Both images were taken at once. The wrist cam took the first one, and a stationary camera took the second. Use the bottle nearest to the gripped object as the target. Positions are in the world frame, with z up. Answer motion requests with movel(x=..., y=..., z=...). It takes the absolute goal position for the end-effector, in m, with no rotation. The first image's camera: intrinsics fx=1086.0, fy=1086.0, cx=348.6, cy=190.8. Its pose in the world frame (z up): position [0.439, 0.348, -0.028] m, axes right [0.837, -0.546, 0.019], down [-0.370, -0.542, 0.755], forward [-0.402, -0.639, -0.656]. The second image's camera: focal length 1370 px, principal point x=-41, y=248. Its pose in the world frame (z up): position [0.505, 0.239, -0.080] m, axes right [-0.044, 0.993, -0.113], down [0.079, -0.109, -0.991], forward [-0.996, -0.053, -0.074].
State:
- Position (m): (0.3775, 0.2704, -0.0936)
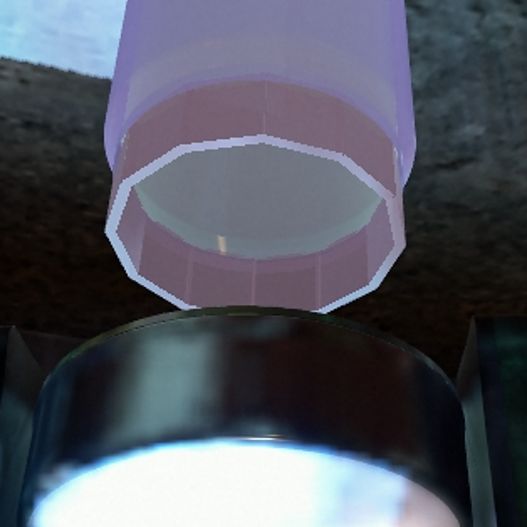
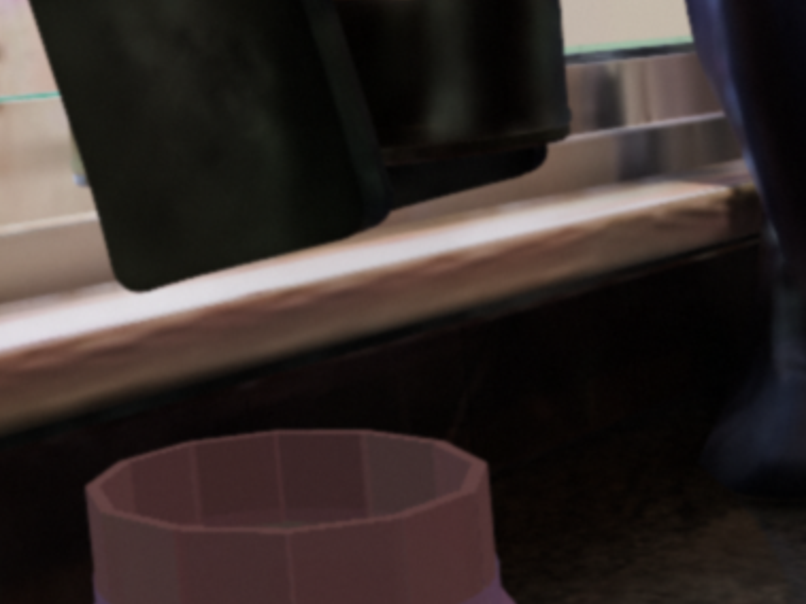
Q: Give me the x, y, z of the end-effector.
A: (0.3775, 0.2704, -0.0936)

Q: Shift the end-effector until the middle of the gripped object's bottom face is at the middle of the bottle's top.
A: movel(x=0.3729, y=0.2653, z=-0.1242)
